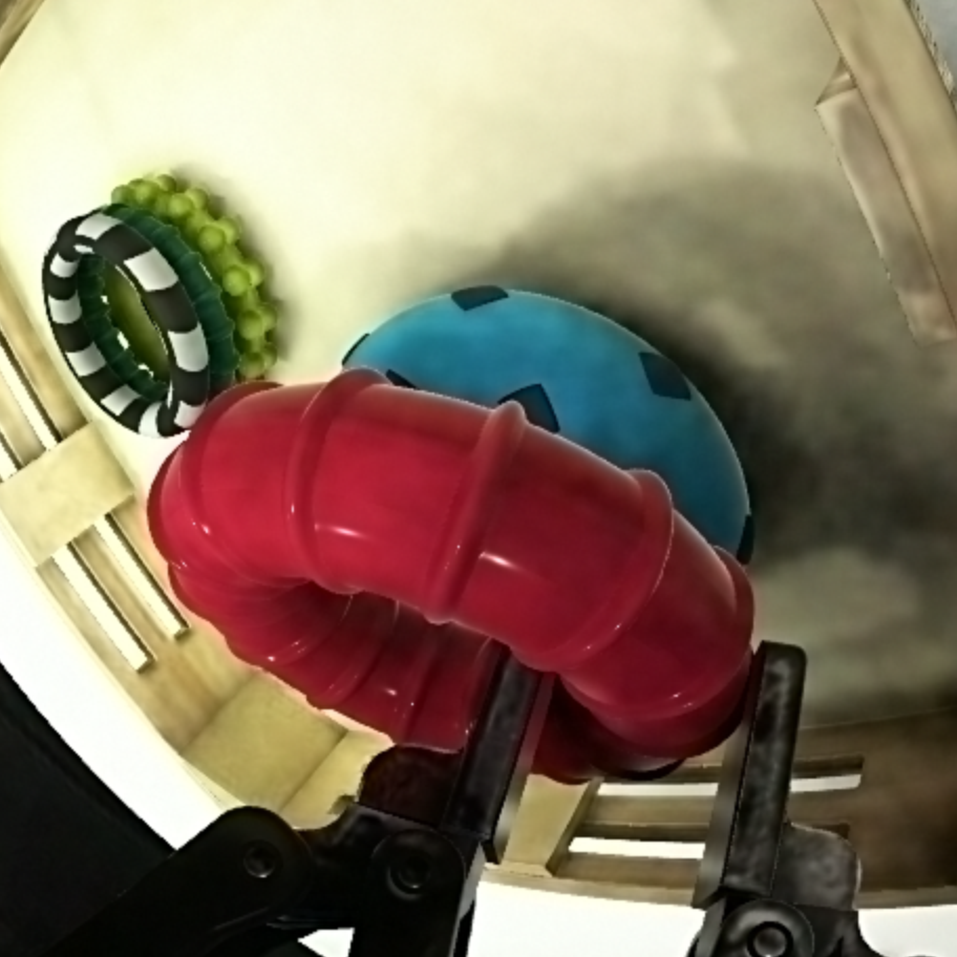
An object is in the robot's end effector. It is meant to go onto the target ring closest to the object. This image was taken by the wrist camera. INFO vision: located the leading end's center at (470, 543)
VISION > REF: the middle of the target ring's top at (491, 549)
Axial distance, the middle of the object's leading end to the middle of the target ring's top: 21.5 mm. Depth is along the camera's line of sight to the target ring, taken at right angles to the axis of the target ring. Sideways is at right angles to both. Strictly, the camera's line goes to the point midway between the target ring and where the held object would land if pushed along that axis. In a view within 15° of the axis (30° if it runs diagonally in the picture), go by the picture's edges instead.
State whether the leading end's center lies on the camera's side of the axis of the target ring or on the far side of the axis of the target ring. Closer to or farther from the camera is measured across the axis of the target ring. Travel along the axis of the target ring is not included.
camera's side
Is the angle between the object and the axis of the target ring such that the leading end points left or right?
left
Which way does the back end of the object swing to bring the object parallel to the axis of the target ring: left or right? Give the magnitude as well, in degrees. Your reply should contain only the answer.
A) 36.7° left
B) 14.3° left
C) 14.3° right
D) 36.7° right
B
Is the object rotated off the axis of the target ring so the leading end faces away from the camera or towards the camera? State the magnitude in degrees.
towards, 11.2°
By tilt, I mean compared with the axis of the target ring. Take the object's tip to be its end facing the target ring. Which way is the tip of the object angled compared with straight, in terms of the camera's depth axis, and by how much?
Toward the camera, 11.2°
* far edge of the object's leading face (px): (405, 615)
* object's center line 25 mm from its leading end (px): (416, 678)
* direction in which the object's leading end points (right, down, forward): [0.28, -0.63, 0.72]
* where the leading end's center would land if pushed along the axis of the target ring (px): (526, 471)
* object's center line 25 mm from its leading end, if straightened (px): (388, 646)
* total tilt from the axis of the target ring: 18.1°
